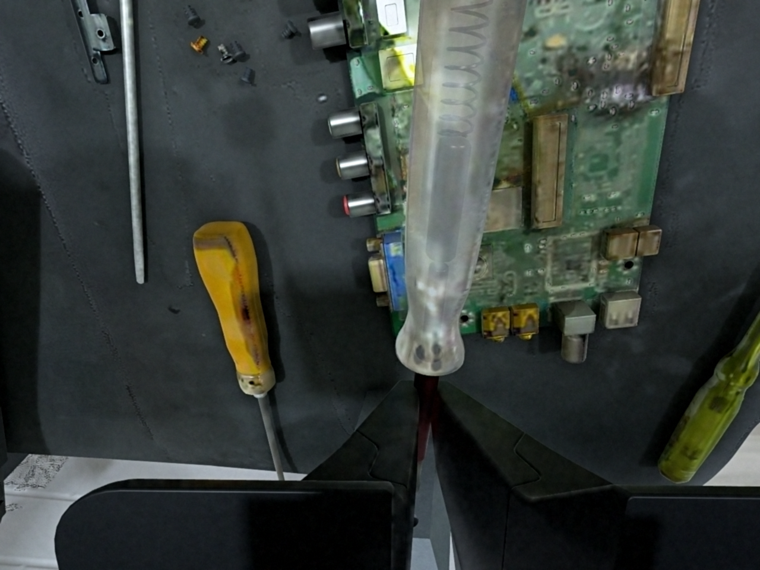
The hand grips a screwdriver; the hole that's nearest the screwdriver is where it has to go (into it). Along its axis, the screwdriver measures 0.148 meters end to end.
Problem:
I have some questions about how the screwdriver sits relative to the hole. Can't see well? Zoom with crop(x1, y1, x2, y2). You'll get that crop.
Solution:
crop(330, 420, 470, 560)
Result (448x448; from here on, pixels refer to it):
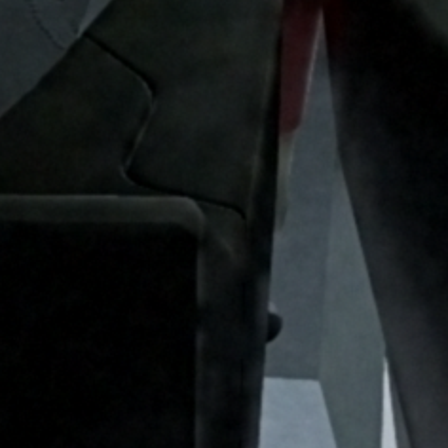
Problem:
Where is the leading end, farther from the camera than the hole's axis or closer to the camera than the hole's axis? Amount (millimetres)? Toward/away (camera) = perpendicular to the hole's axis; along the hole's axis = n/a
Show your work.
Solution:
Leading end at [264, 235], hole at [254, 321]
Gap along the axis ≈ 13.6 mm
Pushed straight in, it lands at [286, 317]
Its miss has a component of 6.3 px closer to the camera
Scale that way ≈ 9.02 px/mm
Offset = 6.3 / 9.02 = 0.7 mm
Answer: closer, 0.7 mm
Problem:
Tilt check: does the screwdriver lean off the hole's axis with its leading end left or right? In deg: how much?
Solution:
left, 10°
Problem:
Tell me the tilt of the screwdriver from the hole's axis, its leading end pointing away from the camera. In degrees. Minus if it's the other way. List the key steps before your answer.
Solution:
Leading end at [264, 235]
30 mm back along its center line: [284, 76]
If it were straight, that would be at [207, 25]
The difference has a component of 61.3 px closer to the camera
At about 8.72 px/mm, that's 61.3 / 8.72 = 7.0 mm
Its back end leans asin(7.0 / 30) = 13° that way, so its leading end points farther from the camera
Answer: 13
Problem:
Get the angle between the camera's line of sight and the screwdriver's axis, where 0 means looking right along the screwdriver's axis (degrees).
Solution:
25°
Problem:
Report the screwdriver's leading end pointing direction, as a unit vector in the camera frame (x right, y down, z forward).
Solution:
[-0.01, 0.78, 0.62]
